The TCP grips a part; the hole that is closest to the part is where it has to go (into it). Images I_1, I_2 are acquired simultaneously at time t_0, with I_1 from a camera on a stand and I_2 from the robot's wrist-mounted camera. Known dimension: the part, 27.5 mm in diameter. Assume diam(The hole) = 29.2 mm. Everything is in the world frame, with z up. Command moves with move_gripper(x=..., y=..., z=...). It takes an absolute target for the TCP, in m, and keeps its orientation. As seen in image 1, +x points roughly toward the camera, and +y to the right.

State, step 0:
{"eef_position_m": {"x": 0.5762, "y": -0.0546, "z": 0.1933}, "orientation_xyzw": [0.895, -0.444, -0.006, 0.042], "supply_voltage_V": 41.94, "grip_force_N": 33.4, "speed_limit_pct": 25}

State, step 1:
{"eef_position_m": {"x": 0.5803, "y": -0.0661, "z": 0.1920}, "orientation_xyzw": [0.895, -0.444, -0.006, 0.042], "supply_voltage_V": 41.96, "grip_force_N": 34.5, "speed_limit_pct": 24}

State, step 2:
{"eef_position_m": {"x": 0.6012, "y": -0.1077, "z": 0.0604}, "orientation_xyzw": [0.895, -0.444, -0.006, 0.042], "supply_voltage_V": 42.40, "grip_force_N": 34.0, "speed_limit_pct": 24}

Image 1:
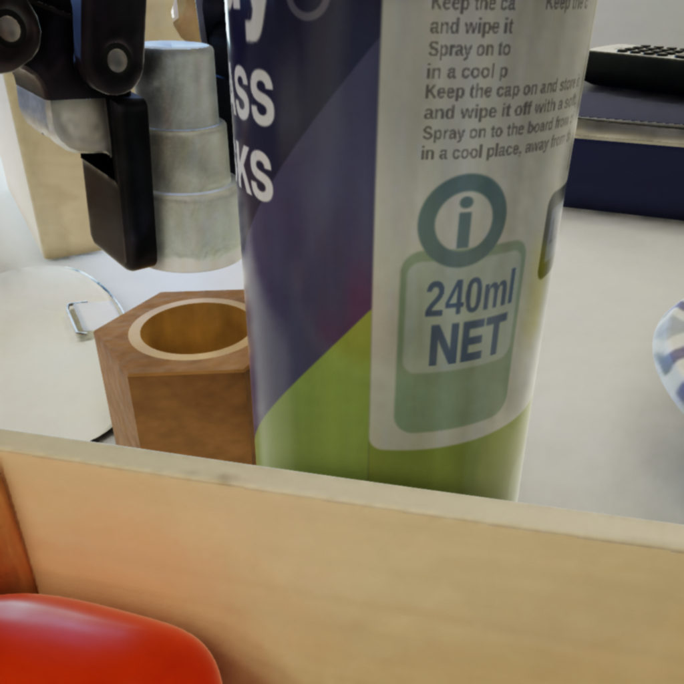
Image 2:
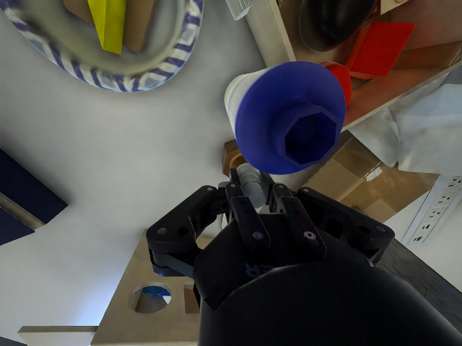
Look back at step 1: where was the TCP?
{"x": 0.5803, "y": -0.0661, "z": 0.1920}

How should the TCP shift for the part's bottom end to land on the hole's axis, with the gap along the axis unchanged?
move_gripper(x=0.6010, y=-0.1082, z=0.0604)

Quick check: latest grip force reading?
34.0 N
